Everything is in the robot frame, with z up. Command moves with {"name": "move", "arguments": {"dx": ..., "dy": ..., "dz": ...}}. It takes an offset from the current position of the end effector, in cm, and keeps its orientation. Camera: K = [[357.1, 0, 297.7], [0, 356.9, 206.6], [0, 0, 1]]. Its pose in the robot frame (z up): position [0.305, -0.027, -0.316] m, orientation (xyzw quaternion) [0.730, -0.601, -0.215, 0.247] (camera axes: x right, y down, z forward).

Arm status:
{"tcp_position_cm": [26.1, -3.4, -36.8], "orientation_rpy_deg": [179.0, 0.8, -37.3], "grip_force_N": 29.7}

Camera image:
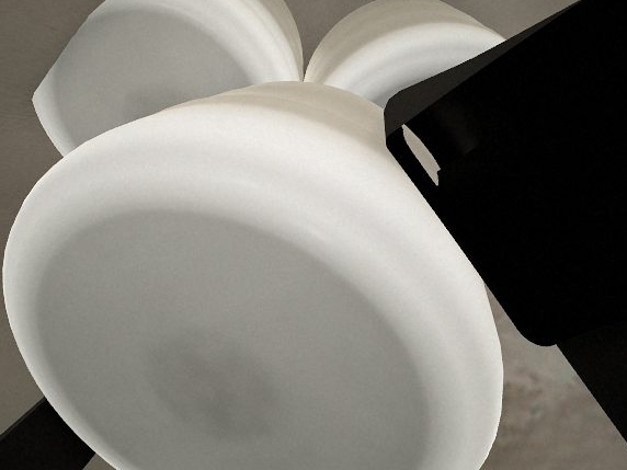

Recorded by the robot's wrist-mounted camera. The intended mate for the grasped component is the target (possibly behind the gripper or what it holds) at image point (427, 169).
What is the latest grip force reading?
29.7 N

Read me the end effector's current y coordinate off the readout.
-3.4 cm

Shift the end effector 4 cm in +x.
{"name": "move", "arguments": {"dx": 4.0, "dy": 0.0, "dz": 0.0}}

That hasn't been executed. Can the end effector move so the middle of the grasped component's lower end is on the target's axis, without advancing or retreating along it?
{"name": "move", "arguments": {"dx": 0.8, "dy": -2.7, "dz": 0.0}}
